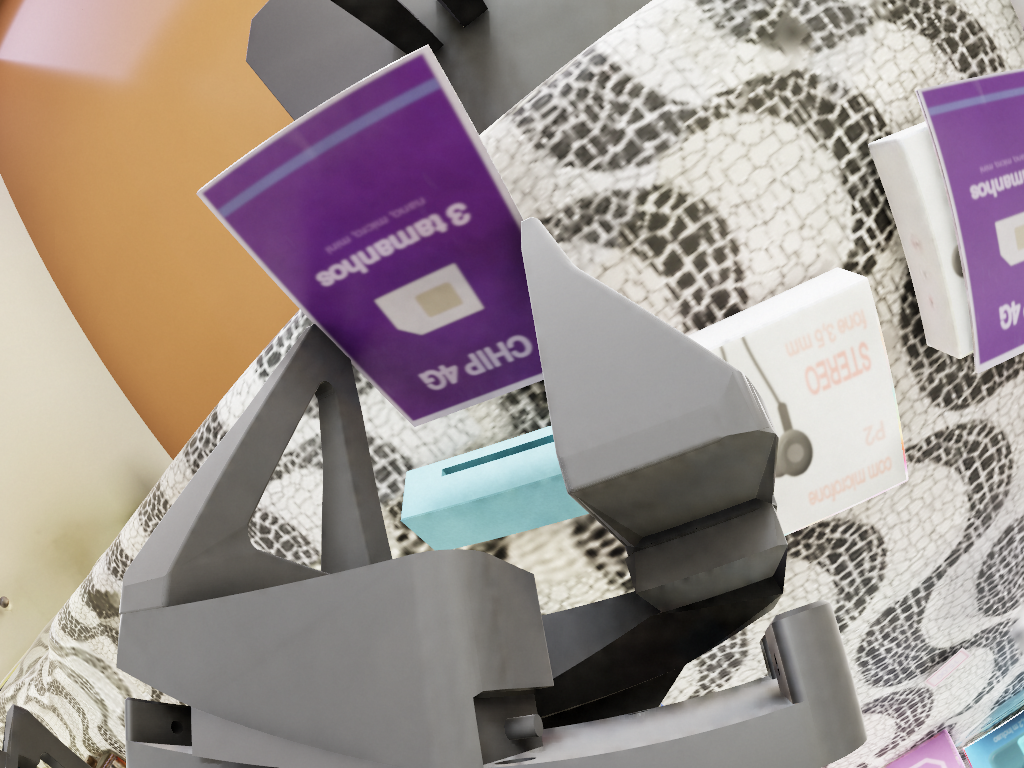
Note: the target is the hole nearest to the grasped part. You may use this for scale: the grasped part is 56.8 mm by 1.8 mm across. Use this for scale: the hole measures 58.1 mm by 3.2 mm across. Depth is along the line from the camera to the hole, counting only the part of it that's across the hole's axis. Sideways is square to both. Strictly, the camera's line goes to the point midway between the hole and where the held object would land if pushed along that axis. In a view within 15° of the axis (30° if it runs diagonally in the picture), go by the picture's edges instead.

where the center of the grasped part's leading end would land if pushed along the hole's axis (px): (534, 446)
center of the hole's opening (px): (520, 448)
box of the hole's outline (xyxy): [441, 416, 607, 476]
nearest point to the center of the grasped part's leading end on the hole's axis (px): (484, 396)
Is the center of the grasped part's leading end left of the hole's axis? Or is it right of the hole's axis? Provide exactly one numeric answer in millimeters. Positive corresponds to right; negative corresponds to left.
+4.1
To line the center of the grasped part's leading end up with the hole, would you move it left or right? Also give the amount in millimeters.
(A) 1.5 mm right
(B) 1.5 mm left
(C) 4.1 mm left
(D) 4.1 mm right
C
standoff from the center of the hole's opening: 25.8 mm
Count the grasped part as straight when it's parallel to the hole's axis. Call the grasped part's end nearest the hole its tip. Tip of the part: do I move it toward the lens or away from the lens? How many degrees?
Toward the lens, 6°
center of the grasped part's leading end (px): (499, 393)
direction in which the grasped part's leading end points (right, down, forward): [0.41, 0.58, 0.71]
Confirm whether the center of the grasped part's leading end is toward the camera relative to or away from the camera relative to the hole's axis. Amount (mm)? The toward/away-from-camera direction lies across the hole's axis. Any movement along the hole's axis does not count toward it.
2.6 mm toward
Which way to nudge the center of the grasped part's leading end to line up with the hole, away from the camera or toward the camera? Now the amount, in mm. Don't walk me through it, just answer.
2.6 mm away
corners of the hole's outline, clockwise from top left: (441, 469), (605, 416), (607, 424), (441, 476)
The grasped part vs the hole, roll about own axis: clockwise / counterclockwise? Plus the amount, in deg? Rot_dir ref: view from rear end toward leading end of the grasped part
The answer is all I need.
1° counterclockwise
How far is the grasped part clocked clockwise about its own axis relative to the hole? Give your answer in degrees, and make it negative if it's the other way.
-1
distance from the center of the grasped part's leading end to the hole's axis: 4.8 mm
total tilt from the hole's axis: 6°
